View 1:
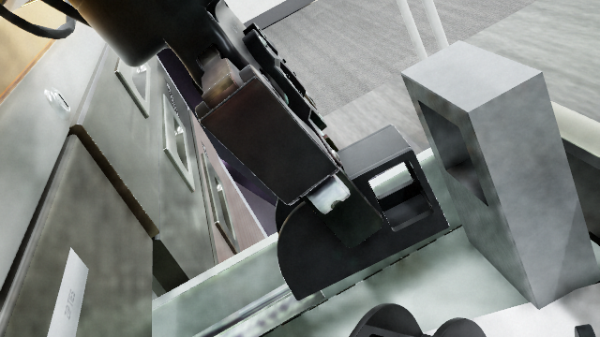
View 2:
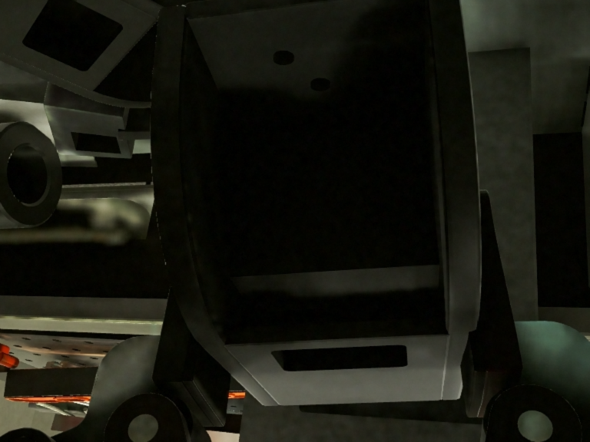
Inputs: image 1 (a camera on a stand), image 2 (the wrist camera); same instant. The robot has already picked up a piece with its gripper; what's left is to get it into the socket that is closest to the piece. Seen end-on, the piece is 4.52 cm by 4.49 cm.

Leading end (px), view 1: [420, 172]
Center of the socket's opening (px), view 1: [451, 151]
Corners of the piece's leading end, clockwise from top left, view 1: [391, 122], [412, 148], [450, 227], [426, 192]
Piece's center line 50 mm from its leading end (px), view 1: [330, 217]
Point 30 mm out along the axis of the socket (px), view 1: [400, 179]
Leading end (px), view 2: [355, 308]
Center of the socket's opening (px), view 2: [394, 325]
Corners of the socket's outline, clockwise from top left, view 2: [316, 241], [487, 240], [487, 425], [298, 411]
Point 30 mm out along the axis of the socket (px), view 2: [373, 289]
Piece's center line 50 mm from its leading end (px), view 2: [331, 217]
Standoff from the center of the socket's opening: 20.7 mm
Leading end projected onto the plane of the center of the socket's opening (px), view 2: [371, 331]
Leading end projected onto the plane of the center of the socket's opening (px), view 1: [456, 152]
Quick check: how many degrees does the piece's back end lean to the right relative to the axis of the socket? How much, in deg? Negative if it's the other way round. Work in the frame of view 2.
7
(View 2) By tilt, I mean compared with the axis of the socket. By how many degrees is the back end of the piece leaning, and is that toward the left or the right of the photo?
7°, toward the right.
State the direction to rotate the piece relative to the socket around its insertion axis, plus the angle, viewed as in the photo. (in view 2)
clockwise, 7°
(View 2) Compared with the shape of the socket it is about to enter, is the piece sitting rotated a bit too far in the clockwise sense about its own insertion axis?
No
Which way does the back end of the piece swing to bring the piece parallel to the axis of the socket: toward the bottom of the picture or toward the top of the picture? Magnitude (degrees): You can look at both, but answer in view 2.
Down, 1 degree
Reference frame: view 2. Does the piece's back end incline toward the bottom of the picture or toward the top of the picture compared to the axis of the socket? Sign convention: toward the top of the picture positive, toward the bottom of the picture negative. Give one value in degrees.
1
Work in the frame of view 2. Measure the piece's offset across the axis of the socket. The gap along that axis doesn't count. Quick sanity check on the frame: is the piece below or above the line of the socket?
Below
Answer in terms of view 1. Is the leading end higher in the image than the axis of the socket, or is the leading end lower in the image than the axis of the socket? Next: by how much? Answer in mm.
Lower, 1.7 mm
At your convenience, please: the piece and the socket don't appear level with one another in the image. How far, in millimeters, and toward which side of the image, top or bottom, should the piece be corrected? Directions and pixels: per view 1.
Toward the top, 1.7 mm
